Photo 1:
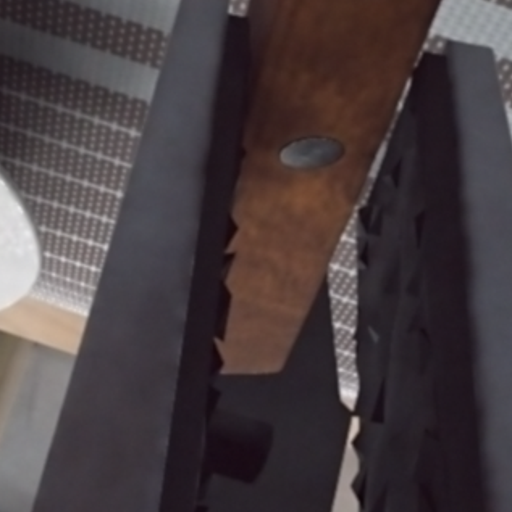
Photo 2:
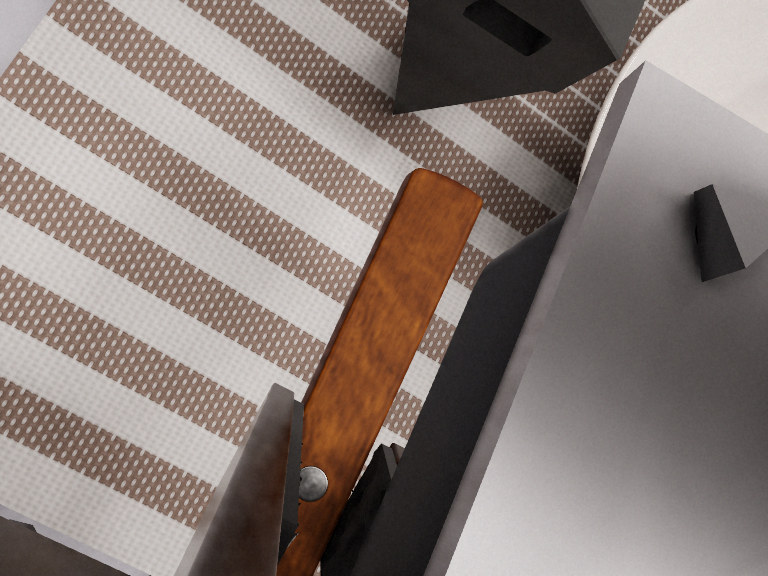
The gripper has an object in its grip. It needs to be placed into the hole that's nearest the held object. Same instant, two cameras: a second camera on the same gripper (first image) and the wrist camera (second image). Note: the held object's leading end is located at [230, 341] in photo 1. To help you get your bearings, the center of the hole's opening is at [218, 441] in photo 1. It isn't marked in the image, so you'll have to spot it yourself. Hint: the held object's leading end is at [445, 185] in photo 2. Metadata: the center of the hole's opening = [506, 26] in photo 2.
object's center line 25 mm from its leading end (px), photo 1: [256, 266]
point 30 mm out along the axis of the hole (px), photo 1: [243, 367]
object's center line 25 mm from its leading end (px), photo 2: [393, 300]
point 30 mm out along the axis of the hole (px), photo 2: [445, 156]
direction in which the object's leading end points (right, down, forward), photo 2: [0.41, -0.88, 0.25]
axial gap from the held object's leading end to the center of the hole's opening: 34.7 mm
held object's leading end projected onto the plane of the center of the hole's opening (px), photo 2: [514, 35]
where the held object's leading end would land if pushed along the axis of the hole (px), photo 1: [203, 431]
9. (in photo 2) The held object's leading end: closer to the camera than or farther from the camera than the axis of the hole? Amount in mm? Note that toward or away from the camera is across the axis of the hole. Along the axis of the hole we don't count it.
1.6 mm farther
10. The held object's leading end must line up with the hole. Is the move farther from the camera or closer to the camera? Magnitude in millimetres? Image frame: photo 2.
1.6 mm closer
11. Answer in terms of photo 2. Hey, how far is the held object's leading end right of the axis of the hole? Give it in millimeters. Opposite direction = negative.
2.4
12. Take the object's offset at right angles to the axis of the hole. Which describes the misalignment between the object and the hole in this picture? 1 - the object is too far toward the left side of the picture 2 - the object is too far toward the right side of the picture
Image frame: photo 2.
2
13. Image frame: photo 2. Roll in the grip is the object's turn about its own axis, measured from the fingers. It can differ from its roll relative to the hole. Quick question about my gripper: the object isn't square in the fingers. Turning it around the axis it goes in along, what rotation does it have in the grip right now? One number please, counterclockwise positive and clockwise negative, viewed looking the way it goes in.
10°
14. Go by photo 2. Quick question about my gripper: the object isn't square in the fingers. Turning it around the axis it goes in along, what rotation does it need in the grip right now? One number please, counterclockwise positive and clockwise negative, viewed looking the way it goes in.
-10°
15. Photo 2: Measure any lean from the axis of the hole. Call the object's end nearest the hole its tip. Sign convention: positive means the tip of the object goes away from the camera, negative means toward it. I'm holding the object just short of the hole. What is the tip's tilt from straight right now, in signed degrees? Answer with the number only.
4
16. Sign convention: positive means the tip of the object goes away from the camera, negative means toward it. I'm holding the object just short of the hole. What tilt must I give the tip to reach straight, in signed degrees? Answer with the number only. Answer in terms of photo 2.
-4
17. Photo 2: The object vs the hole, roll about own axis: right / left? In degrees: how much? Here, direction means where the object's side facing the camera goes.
17° left
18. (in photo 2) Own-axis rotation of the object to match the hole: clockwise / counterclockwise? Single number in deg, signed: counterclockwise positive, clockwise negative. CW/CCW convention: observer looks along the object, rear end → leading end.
-17
